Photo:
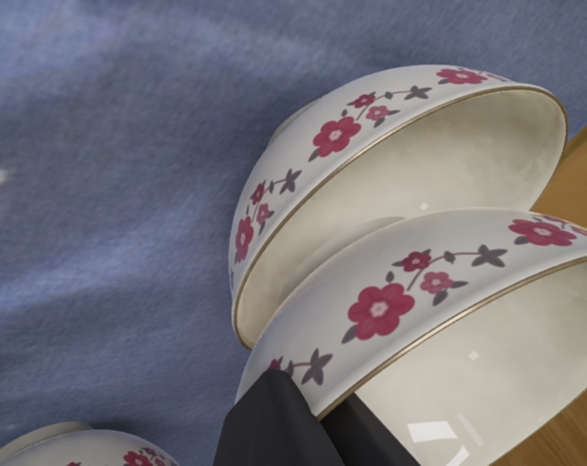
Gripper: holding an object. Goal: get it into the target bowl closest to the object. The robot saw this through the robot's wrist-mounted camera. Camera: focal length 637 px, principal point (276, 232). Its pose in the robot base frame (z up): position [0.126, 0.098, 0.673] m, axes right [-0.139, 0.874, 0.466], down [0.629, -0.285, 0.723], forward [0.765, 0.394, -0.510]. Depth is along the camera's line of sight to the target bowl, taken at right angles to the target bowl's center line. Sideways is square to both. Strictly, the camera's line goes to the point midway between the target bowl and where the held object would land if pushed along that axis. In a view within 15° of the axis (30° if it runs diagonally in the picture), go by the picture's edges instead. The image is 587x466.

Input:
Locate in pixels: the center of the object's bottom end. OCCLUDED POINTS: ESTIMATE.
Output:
(353, 281)
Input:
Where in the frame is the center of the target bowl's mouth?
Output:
(406, 244)
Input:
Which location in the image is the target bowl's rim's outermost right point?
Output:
(563, 132)
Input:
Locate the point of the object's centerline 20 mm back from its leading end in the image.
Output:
(403, 351)
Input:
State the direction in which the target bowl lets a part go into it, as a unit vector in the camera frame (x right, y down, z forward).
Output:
[-0.47, -0.72, 0.51]
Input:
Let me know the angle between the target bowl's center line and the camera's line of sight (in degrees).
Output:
67
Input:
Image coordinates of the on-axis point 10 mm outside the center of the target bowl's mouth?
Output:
(431, 276)
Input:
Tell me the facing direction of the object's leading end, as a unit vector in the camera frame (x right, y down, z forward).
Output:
[-0.44, -0.67, 0.60]
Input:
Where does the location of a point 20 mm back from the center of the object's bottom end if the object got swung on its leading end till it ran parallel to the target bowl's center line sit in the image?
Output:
(404, 355)
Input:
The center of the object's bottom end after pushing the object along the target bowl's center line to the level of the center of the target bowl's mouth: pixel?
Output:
(342, 265)
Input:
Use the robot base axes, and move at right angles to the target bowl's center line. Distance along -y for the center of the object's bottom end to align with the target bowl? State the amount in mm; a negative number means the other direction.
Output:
-18.5
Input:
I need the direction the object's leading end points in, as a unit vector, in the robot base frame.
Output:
[0.09, 0.04, -0.99]
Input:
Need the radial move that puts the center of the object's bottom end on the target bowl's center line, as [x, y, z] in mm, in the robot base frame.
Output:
[1.1, 18.5, 0.0]
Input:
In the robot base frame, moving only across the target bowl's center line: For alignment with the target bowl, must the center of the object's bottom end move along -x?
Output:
No
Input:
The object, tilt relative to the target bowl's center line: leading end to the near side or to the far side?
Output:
Far side
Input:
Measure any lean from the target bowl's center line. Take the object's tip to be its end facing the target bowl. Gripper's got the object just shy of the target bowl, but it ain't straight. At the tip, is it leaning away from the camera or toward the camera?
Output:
Away
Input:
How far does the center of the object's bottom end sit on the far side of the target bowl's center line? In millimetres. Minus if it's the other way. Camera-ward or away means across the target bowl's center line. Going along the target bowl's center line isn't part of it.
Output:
-11.3
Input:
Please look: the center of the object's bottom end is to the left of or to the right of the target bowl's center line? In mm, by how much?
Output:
14.7 mm left
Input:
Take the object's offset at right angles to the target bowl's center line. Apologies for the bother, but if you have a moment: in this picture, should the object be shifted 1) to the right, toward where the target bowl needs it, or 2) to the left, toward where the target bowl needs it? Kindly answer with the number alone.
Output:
1
